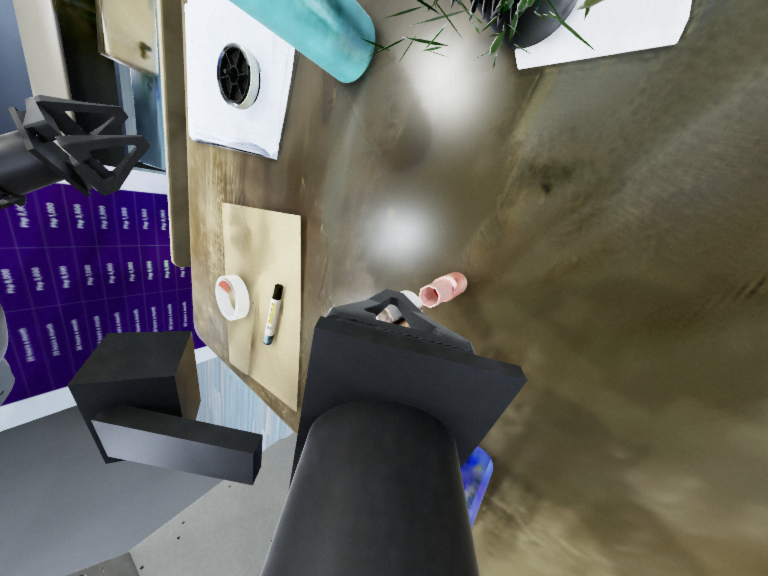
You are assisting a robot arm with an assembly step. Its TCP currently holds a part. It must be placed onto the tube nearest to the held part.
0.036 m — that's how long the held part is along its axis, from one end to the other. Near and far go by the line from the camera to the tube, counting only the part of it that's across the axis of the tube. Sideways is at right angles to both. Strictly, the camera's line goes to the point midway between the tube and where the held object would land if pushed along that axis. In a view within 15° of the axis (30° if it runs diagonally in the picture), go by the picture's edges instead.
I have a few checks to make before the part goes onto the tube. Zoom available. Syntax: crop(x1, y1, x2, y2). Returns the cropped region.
crop(360, 260, 470, 370)
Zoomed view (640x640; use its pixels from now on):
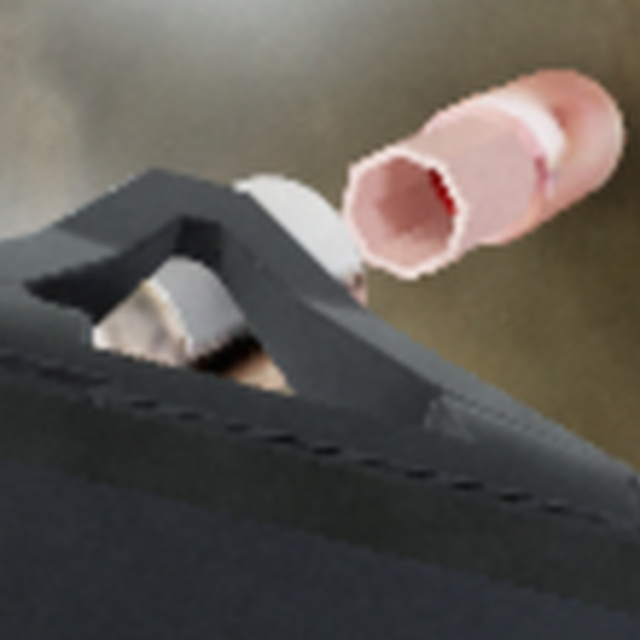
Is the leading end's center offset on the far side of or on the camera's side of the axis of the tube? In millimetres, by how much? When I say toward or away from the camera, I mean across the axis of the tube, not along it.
Far side, 1.9 mm
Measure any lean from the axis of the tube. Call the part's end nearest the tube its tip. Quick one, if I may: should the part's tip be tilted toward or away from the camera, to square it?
Away
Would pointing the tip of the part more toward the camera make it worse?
Yes
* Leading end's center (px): [284, 270]
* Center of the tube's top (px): [402, 211]
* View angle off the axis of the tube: 26.1°
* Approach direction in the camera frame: [0.54, -0.17, 0.82]
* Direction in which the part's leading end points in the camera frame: [0.65, -0.22, 0.73]
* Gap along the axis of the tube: 35.8 mm
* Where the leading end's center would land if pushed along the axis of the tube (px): [392, 216]
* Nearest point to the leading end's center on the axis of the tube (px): [295, 265]
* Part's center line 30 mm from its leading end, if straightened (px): [165, 330]
